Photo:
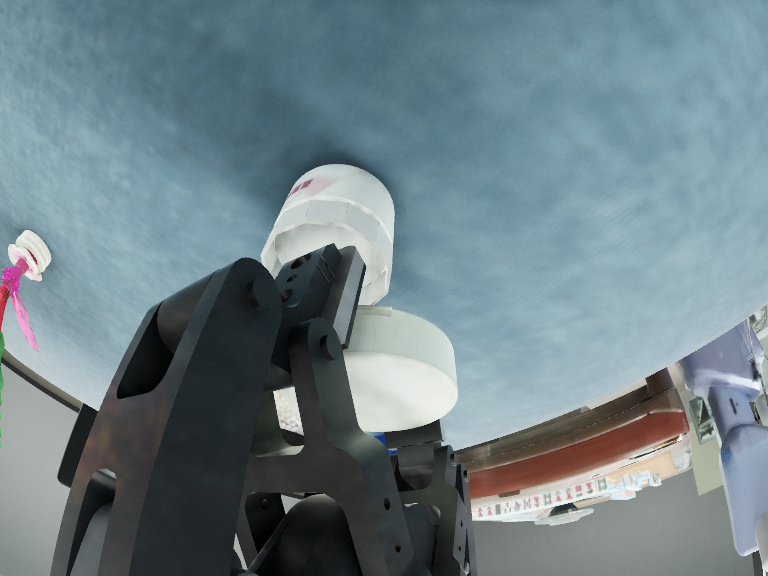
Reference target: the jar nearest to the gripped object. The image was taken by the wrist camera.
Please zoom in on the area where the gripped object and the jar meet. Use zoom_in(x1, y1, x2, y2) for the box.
zoom_in(220, 120, 580, 480)
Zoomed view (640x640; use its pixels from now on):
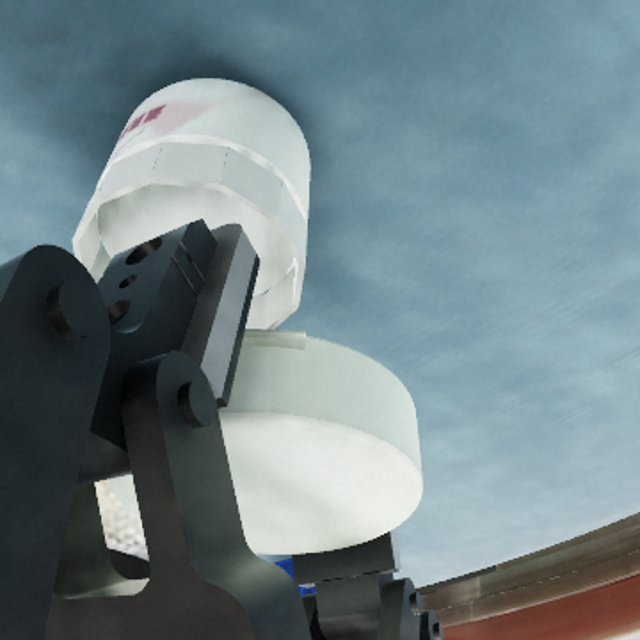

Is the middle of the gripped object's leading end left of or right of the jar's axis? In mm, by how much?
Right, 20.8 mm

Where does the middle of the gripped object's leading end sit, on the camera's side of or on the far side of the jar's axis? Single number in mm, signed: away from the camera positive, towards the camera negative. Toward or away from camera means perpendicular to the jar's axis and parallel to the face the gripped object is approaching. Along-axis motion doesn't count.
0.3
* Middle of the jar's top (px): [185, 274]
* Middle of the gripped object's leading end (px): [268, 423]
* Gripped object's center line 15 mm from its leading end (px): [263, 497]
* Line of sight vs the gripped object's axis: 58 degrees
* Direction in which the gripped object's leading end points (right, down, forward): [0.03, -0.72, 0.69]
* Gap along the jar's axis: 33.9 mm
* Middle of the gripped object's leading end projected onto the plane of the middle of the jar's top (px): [279, 290]
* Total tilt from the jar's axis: 1 degree
